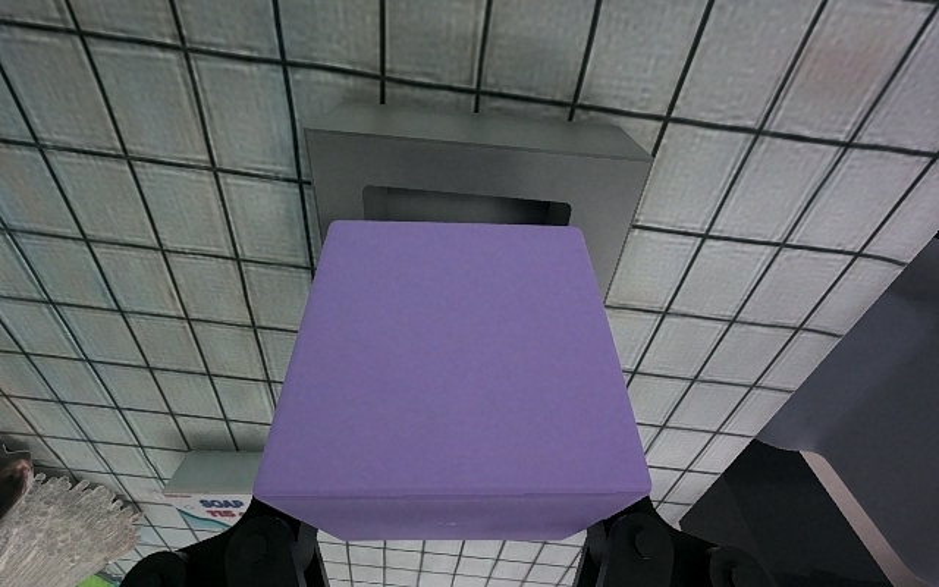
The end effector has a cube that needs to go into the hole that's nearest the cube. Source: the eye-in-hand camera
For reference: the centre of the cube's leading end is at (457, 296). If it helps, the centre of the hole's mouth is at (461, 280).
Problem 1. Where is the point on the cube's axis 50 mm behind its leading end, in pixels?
(455, 447)
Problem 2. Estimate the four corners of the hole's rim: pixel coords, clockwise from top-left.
(361, 184), (574, 203), (537, 354), (374, 340)
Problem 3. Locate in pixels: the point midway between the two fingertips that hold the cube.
(455, 374)
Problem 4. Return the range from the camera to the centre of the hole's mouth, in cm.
15.4 cm
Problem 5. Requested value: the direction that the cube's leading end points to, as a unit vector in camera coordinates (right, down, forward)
[-0.01, -0.79, 0.61]
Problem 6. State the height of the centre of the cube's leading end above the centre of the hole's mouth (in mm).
18.2 mm
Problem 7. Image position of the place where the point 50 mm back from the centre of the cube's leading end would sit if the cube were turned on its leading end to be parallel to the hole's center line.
(444, 420)
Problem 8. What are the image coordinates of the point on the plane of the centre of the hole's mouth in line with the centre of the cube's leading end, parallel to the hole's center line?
(460, 267)
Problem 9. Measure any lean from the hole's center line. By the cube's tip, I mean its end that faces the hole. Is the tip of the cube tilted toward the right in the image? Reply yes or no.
no
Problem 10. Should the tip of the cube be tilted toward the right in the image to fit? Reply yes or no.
yes
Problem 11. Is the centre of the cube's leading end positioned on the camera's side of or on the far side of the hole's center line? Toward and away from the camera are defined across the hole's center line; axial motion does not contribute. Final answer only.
camera's side
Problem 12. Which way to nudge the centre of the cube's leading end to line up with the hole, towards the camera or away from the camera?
away
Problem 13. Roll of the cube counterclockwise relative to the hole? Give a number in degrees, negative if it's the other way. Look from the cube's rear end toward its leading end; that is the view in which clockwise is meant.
2
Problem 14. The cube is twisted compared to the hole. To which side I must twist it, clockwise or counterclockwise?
Clockwise
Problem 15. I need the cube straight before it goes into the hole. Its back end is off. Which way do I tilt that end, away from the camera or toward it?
Toward the camera.
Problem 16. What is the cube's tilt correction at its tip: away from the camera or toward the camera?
The tip needs 16° away from the camera.
